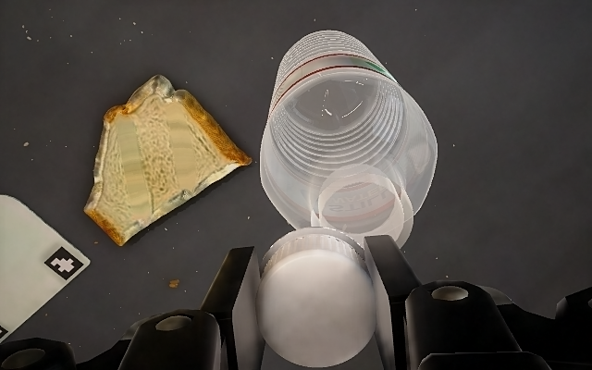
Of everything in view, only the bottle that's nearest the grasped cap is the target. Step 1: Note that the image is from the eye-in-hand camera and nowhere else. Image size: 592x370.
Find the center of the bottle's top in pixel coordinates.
[362, 220]

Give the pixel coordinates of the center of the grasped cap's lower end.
[316, 283]

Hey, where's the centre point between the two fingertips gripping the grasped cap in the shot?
[316, 285]

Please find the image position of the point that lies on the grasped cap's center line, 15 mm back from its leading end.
[316, 308]

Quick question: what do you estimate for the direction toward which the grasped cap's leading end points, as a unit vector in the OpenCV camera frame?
[0.03, -0.16, 0.99]

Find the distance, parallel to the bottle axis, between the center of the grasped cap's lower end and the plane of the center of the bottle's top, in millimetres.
19.6 mm

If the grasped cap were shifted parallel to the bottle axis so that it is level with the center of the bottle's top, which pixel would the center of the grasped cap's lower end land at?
[314, 242]

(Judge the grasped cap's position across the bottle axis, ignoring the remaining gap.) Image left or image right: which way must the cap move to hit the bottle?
Image right

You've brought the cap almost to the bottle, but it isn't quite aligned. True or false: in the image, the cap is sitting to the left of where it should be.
True

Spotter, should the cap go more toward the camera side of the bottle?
Yes

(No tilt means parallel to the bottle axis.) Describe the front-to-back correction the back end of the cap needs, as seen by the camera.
Leaning away from the camera

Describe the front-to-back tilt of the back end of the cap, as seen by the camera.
Leaning toward the camera

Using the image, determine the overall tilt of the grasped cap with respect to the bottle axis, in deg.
13°
